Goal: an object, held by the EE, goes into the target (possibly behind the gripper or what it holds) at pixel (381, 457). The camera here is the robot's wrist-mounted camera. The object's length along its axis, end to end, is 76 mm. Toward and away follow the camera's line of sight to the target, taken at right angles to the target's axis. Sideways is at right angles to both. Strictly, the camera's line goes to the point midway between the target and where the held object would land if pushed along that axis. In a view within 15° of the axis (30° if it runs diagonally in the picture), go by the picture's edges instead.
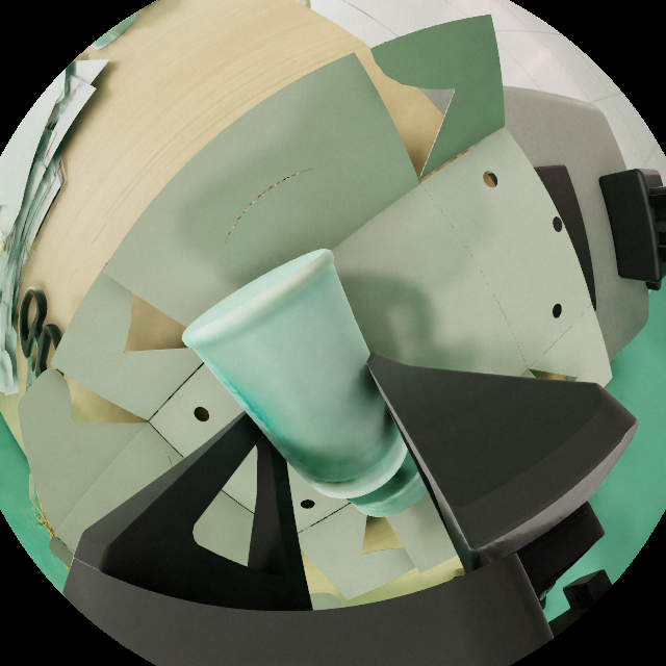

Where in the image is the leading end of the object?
[354, 449]
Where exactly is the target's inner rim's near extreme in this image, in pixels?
[410, 481]
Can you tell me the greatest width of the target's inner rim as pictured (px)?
104 px
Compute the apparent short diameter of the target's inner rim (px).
64 px
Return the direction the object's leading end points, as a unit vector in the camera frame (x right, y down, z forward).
[0.43, 0.82, 0.38]
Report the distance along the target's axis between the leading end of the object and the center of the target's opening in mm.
15 mm
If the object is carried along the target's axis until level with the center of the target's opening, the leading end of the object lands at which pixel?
[374, 468]
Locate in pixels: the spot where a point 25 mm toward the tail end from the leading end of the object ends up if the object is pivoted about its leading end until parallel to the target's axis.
[315, 411]
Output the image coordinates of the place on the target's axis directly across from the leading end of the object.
[362, 437]
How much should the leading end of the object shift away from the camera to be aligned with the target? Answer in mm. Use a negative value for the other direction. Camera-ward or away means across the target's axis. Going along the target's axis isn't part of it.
2
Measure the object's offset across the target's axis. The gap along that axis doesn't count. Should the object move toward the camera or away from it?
away
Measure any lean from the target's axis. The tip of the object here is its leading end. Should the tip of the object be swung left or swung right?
It should be swung right.
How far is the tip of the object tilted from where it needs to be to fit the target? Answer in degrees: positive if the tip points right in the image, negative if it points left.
-8.5°
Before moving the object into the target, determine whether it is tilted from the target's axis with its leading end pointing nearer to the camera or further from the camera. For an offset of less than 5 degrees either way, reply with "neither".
Further
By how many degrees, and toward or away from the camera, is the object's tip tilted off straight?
14.0 degrees, away from the camera.
